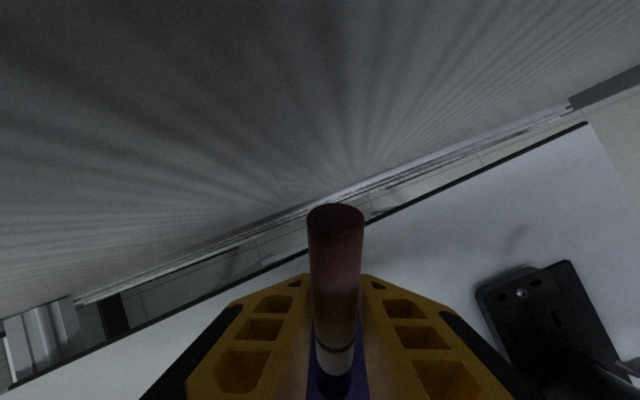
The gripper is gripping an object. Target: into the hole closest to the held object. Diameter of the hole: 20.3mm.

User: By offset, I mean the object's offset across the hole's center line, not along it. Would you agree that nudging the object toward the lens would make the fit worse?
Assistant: No
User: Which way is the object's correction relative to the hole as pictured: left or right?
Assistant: Right
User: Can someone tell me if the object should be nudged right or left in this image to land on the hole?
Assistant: It should be nudged right.
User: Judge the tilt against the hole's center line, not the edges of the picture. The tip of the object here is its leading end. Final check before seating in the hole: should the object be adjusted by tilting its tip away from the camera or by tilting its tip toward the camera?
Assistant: It should be adjusted by tilting its tip 2° toward the camera.
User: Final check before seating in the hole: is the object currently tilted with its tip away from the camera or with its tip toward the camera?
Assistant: It is tilted with its tip 2° away from the camera.
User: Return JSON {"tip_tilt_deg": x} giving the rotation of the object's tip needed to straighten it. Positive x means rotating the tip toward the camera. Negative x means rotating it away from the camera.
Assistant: {"tip_tilt_deg": 2}
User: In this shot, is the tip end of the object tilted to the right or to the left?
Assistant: It's tilted to the right.
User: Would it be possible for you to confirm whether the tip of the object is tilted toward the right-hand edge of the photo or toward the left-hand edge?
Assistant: It is tilted toward the right-hand edge.
